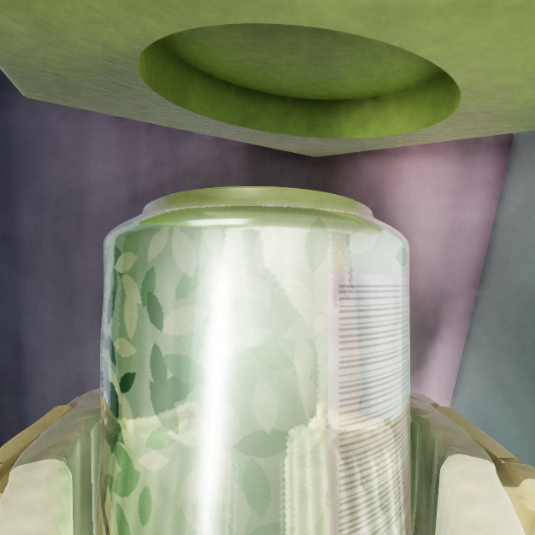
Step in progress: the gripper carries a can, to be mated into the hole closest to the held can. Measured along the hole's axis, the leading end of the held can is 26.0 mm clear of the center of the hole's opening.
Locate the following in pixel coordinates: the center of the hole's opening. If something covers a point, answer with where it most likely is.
[295, 104]
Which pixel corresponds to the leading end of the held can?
[259, 217]
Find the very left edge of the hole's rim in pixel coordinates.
[148, 86]
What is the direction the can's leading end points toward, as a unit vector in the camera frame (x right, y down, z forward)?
[0.01, -1.00, 0.03]
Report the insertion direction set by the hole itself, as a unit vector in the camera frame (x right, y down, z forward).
[0.11, -0.97, -0.21]
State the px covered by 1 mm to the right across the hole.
4.4
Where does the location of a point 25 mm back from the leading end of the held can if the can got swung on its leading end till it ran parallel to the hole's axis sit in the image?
[249, 316]
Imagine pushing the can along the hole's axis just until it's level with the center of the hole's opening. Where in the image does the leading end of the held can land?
[271, 97]
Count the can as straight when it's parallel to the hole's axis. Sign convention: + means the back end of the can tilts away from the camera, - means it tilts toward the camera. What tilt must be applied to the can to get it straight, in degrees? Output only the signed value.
+14
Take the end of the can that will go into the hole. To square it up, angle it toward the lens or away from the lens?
Toward the lens
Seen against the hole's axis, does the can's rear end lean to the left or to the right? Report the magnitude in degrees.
6° right
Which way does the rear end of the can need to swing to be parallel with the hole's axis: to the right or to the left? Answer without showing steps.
Left
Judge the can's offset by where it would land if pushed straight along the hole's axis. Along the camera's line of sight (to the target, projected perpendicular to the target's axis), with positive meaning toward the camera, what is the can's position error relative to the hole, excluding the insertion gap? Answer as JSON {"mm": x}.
{"mm": 2.9}
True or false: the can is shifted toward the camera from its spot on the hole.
True
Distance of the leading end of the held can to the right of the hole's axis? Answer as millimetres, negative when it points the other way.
-5.5
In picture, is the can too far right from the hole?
No
